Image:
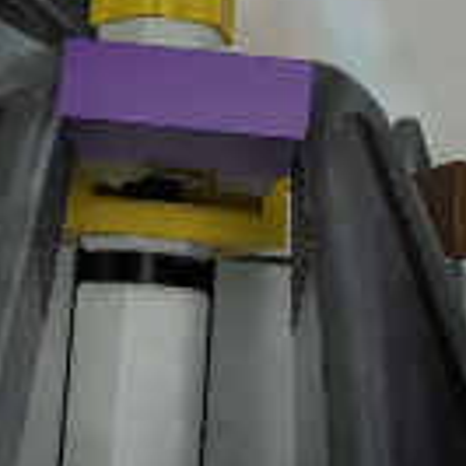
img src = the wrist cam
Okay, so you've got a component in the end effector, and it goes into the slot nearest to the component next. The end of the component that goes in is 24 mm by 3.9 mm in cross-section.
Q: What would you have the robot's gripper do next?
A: Swing the component's back end 10 degrees down in the image and 15 degrees away from the camera, pivoting on its leading end. Turn it 2 degrees counterclockwise, as seen from its back end. Move the component 1.1 mm down in the image and 1.7 mm away from the camera. Then slide it straight in.
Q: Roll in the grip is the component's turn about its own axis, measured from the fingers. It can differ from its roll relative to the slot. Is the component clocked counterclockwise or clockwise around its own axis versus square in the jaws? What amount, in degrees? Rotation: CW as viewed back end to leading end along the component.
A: Clockwise, 1 degree
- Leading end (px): (180,177)
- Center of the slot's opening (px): (180,185)
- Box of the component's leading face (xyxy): [93, 158, 266, 195]
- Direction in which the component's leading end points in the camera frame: [0.00, 0.24, 0.97]
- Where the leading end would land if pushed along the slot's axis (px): (166,182)
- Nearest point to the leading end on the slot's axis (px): (194,180)
